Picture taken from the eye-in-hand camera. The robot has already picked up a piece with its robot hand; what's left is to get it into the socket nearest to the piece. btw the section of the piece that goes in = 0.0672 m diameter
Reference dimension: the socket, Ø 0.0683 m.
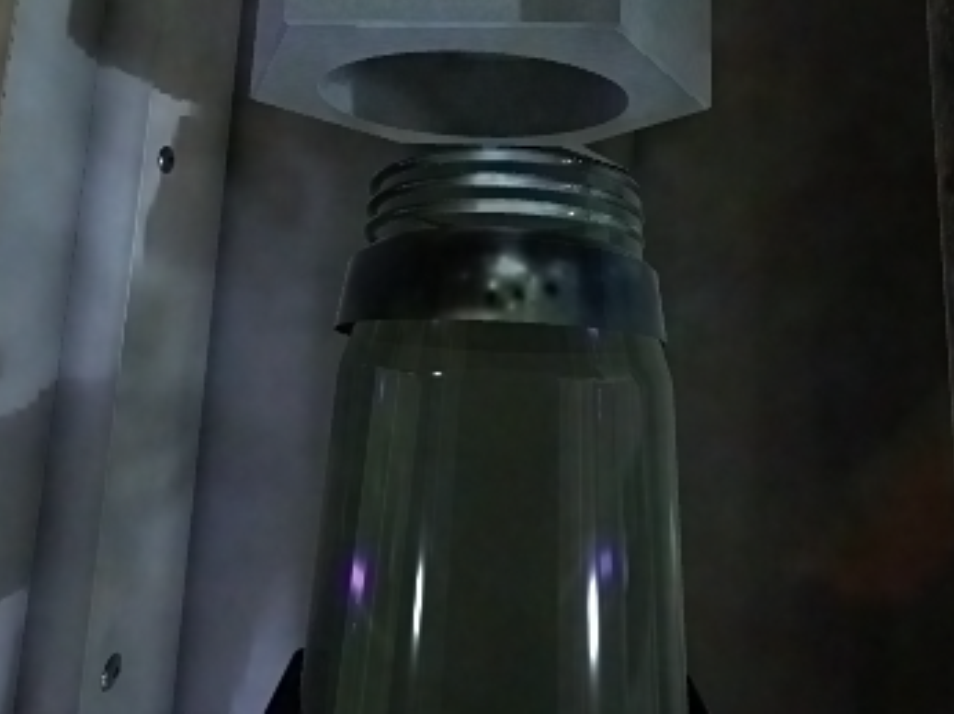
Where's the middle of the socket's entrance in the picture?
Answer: [473, 104]
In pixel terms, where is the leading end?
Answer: [504, 196]
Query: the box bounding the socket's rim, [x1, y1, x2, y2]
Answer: [319, 50, 628, 137]
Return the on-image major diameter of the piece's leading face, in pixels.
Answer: 274
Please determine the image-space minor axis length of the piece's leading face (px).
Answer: 86
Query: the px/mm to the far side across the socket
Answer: 1.2
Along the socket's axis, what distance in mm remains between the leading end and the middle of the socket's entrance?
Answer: 20 mm
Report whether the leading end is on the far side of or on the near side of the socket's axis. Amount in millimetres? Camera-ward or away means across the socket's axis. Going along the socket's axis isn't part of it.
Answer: Can't tell exactly from this view: probably between 3 mm to the far side and 13 mm to the far side. A closer look or another angle would help.
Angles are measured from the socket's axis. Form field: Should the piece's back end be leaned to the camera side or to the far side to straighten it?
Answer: The back end should be leaned 11° to the far side.
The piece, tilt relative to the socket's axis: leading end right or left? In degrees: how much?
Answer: 0 deg
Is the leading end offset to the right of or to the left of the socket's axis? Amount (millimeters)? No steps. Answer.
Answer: 8 mm right
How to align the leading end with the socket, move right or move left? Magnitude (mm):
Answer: 8 mm left
